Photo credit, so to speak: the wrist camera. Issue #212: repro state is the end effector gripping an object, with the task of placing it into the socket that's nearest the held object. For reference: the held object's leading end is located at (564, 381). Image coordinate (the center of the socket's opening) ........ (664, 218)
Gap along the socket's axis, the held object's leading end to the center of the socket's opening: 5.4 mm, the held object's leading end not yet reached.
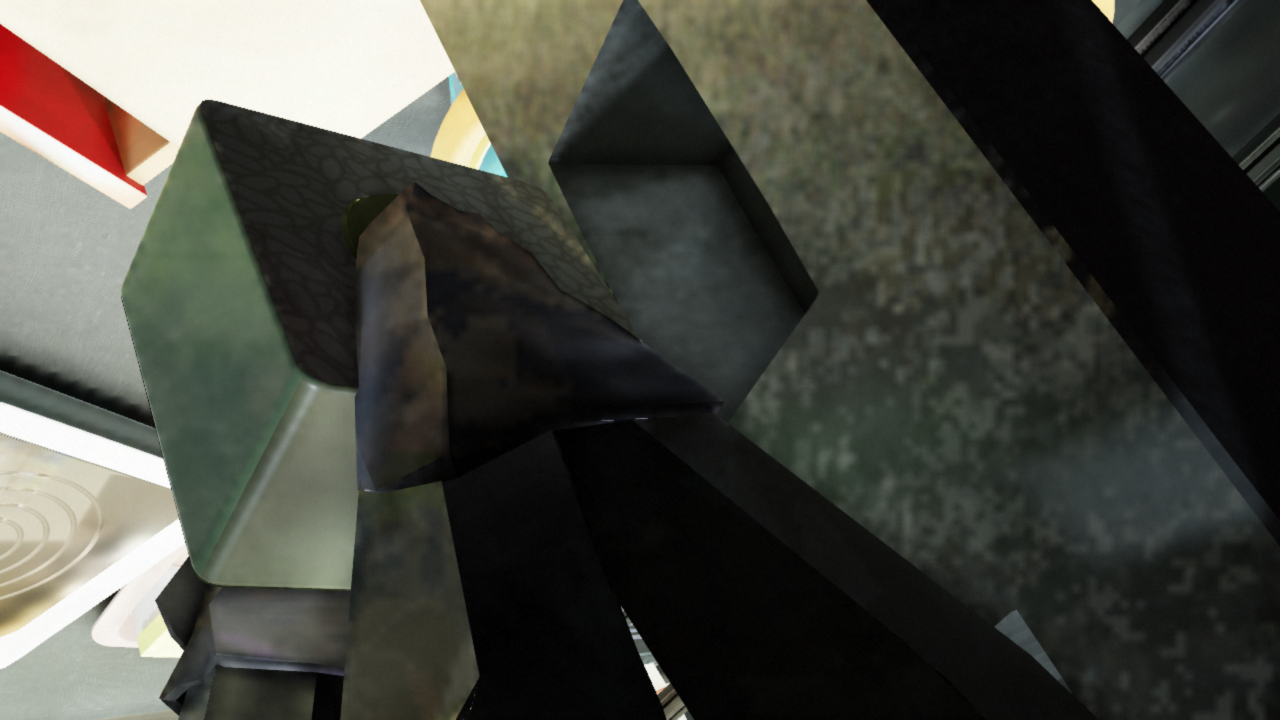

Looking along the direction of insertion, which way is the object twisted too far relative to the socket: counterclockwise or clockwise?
counterclockwise
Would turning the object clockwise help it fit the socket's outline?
Yes.
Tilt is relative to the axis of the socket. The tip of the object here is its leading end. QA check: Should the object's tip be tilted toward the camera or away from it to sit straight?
The tip should be tilted 6° toward the camera.
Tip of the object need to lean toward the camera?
Yes
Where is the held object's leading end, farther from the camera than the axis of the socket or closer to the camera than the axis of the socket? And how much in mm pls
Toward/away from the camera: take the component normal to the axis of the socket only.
farther, 11 mm
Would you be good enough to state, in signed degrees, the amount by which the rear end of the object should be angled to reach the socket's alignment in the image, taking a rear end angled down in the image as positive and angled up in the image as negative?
+12°
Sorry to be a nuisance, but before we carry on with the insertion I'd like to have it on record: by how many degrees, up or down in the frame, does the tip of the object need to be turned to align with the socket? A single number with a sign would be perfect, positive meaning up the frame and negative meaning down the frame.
+12°
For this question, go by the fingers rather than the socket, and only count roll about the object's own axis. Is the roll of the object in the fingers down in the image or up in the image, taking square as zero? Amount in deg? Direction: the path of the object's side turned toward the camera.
up, 10°
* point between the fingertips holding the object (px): (379, 318)
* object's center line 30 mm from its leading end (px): (278, 337)
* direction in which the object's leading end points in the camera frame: [0.77, 0.13, 0.63]
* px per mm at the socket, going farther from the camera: 6.1
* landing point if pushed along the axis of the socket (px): (610, 377)
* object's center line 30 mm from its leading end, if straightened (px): (262, 408)
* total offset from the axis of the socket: 19 mm
